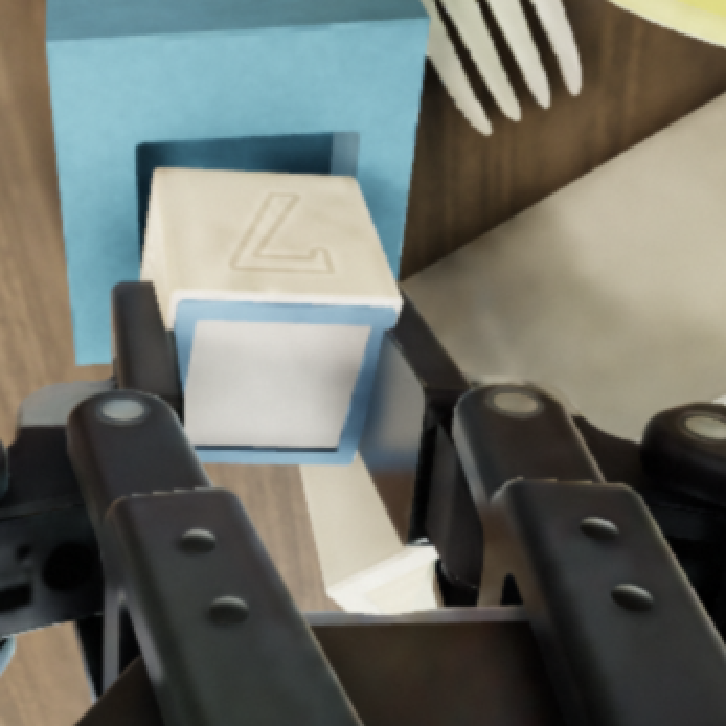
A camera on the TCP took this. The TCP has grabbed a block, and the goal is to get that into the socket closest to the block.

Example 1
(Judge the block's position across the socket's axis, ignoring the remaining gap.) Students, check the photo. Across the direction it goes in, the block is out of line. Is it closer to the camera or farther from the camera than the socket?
Closer

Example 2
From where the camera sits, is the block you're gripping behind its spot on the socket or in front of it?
In front

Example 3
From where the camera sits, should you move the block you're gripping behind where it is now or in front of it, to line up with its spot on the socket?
Behind

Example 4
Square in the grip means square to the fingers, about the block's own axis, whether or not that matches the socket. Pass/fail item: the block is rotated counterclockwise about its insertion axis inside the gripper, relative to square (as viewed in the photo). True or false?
False

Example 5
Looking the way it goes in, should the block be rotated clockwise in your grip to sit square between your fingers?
No

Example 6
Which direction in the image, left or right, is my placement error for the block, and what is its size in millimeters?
Left, 1.6 mm

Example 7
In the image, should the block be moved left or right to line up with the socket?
Right

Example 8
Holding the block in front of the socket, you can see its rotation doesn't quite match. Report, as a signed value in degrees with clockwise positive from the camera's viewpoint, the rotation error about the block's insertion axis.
+8 degrees

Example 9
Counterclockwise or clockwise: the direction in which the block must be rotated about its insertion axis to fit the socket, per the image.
counterclockwise
